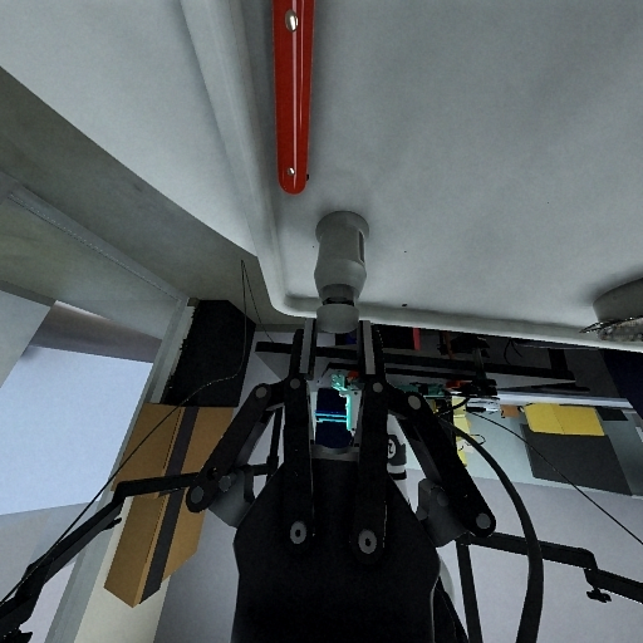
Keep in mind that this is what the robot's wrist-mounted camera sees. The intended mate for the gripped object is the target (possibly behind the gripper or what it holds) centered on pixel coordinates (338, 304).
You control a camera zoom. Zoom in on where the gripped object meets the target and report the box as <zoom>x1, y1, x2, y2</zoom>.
<zoom>270, 240, 400, 370</zoom>
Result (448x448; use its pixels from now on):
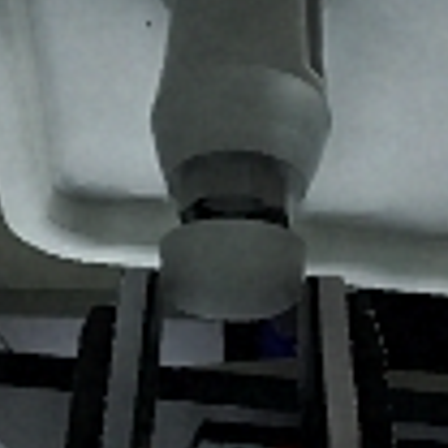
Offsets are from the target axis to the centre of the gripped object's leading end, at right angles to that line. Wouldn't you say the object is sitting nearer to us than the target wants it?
Yes
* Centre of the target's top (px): (234, 222)
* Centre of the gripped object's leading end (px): (232, 252)
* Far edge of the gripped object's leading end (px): (230, 281)
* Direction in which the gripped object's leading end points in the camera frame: [0.06, -0.92, 0.38]
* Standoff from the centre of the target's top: 8.5 mm
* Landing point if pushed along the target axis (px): (234, 214)
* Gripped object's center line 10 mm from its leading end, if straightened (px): (229, 299)
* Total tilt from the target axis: 1°
